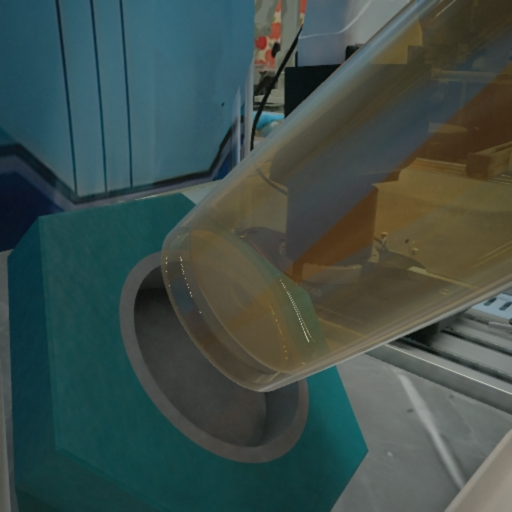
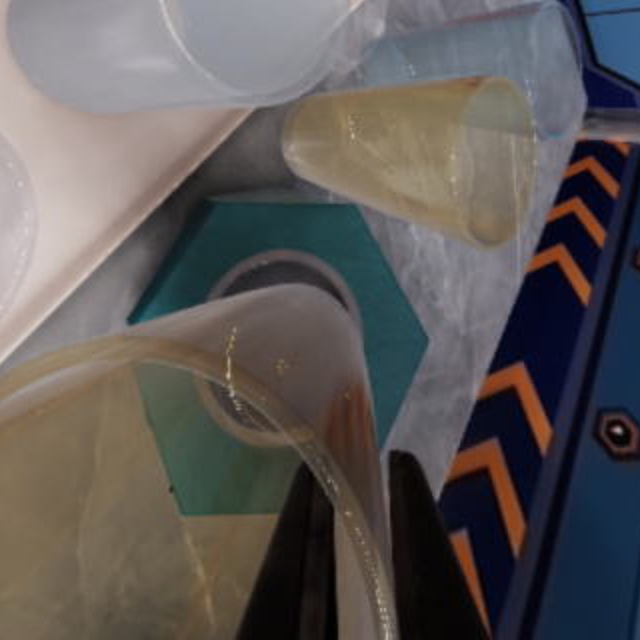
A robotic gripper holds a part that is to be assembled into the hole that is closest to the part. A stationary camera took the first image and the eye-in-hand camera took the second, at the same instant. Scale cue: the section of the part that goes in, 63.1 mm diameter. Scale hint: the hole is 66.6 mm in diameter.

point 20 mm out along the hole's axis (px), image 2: (275, 349)
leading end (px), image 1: (227, 306)
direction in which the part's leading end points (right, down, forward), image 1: [-0.77, 0.53, 0.37]
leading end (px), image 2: (294, 359)

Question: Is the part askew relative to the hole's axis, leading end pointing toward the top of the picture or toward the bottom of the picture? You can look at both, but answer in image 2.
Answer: up

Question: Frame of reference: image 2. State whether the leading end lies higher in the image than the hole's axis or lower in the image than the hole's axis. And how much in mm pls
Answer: lower, 5.4 mm
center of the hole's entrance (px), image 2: (279, 341)
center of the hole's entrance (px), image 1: (223, 346)
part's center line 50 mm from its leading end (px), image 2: (263, 410)
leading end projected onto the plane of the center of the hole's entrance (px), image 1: (208, 322)

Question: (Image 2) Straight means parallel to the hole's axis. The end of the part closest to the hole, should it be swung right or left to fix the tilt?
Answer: It should be swung left.

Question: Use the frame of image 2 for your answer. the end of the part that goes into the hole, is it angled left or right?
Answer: right
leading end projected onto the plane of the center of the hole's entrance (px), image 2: (295, 355)

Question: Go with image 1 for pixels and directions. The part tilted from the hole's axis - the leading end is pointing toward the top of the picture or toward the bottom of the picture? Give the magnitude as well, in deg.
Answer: up, 5.6°

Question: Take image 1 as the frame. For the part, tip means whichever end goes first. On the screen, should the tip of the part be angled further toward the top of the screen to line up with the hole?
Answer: No
